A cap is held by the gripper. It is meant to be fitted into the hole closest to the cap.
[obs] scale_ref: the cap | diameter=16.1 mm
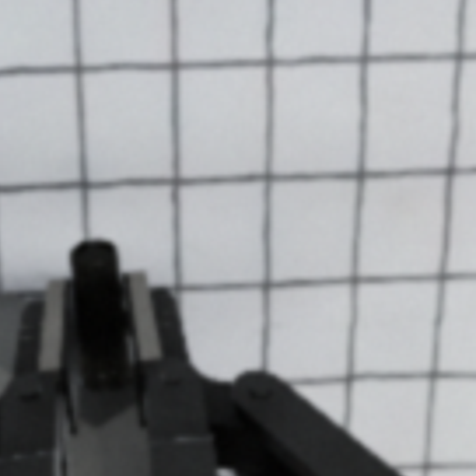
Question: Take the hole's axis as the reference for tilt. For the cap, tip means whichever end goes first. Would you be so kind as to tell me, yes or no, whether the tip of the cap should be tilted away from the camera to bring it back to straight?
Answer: No
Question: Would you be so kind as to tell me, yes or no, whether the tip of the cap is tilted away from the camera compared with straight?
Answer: Yes
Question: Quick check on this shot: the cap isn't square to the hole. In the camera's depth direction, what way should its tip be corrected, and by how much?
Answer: Toward the camera, 10°
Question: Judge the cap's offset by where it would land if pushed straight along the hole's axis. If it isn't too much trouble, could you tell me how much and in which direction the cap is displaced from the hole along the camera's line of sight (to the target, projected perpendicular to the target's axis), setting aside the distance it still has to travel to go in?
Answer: 6.8 mm toward the camera
